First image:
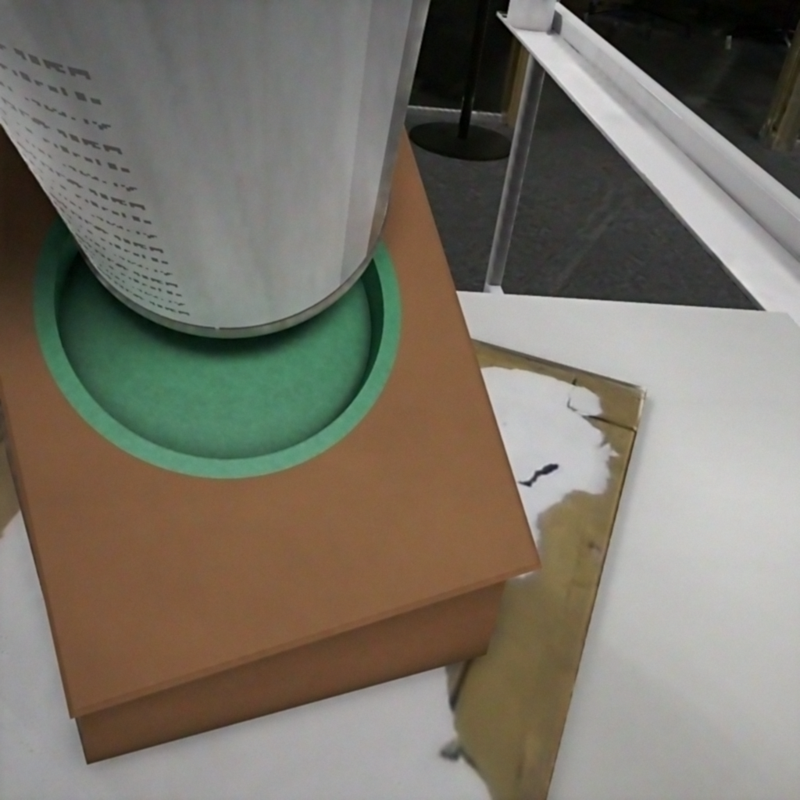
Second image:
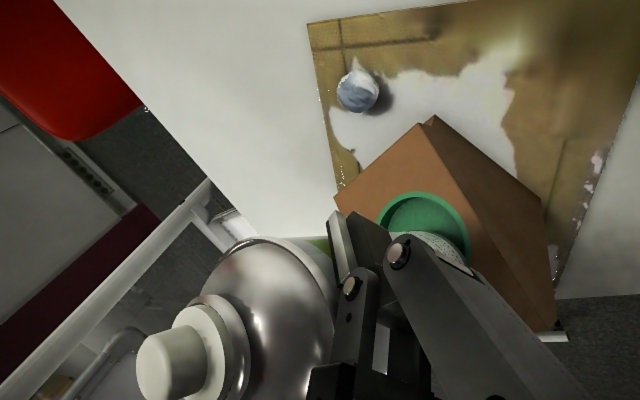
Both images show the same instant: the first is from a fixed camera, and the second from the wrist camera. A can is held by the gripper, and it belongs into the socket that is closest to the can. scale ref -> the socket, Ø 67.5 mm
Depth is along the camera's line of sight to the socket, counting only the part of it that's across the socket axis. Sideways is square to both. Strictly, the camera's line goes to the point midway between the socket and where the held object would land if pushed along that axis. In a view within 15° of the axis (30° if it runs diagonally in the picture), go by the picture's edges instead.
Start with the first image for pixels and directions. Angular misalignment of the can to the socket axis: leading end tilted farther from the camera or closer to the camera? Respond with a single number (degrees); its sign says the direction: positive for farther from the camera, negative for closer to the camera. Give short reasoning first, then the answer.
If it were straight, the can would be seen about 28° from end-on
It's seen about 26° from end-on
Its rear end leans 28 - 26 = 2° closer to the camera, so its leading end points farther from the camera
So: +2
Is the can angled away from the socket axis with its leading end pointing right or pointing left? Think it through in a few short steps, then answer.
Leading end at (230, 184)
50 mm back along its center line: (202, 34)
If it were straight, that would be at (257, 31)
The difference has a component of 53.2 px left
At about 6.83 px/mm, that's 53.2 / 6.83 = 7.8 mm
Its rear end leans asin(7.8 / 50) = 9° that way, so its leading end points right
So: right
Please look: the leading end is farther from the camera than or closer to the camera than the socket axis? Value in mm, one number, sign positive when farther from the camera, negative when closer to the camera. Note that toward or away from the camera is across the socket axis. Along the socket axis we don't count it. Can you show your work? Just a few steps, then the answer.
The first image: leading end at (230, 184), socket at (227, 299)
The second image: leading end at (420, 279), socket at (416, 245)
Let g be the gap along the axis, d the offset away from the first image's camera, and s the offset to the right in the first image
s ≈ -3.9 mm
In the first image it looks 23.3 mm out along the axis: 0.35 g + 0.94 d + 0.03 s = 23.3
In the second image it looks 3.3 mm out along the axis: 0.52 g + 0.12 d + 0.84 s = 3.3
Solving: g = 7.5 mm, d = 22.1 mm
So: +22.1
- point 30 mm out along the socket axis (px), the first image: (240, 241)
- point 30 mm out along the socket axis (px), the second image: (392, 250)
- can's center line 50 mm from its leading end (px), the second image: (386, 290)
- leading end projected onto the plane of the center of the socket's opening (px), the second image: (426, 277)
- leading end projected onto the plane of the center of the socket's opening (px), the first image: (227, 200)
